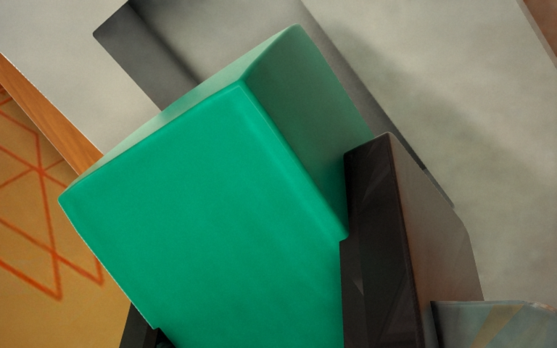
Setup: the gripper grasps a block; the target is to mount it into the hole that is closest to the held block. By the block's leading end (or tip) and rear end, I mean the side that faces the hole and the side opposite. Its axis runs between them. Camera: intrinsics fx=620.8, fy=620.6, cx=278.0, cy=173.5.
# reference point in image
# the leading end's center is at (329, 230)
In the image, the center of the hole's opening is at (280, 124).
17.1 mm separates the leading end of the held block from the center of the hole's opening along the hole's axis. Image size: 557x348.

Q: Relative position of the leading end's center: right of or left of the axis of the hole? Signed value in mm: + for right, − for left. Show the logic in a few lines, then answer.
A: Leading end at (329, 230), hole at (280, 124)
Gap along the axis ≈ 17.1 mm
Pushed straight in, it lands at (335, 171)
Its miss has a component of 62.1 px right
Scale that way ≈ 5.69 px/mm
Offset = 62.1 / 5.69 = 10.9 mm
Answer: 10.9
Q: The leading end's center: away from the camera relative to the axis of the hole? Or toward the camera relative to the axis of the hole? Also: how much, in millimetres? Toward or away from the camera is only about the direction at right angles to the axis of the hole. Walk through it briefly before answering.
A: Leading end at (329, 230), hole at (280, 124)
Gap along the axis ≈ 17.1 mm
Pushed straight in, it lands at (335, 171)
Its miss has a component of 36.5 px away from the camera
Scale that way ≈ 4.87 px/mm
Offset = 36.5 / 4.87 = 7.5 mm
Answer: away, 7.5 mm
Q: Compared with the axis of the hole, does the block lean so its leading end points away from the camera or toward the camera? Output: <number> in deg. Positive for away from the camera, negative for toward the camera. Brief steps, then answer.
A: If it were straight, the block would be seen about 38° from end-on
It's seen about 31° from end-on
Its rear end leans 38 - 31 = 7° toward the camera, so its leading end points away from the camera
Answer: 7
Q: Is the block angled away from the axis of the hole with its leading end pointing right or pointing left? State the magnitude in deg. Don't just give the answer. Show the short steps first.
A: Leading end at (329, 230)
20 mm back along its center line: (302, 307)
If it were straight, that would be at (320, 326)
The difference has a component of 20.7 px left
At about 7.81 px/mm, that's 20.7 / 7.81 = 2.7 mm
Its rear end leans asin(2.7 / 20) = 8° that way, so its leading end points right
Answer: right, 8 degrees
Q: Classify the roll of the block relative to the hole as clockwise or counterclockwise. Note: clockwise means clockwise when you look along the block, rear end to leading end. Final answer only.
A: clockwise
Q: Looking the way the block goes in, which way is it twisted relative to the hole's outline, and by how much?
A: Clockwise, 2°
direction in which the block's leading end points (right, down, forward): [0.24, -0.41, 0.88]
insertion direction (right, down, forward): [0.13, -0.54, 0.83]
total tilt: 11 degrees
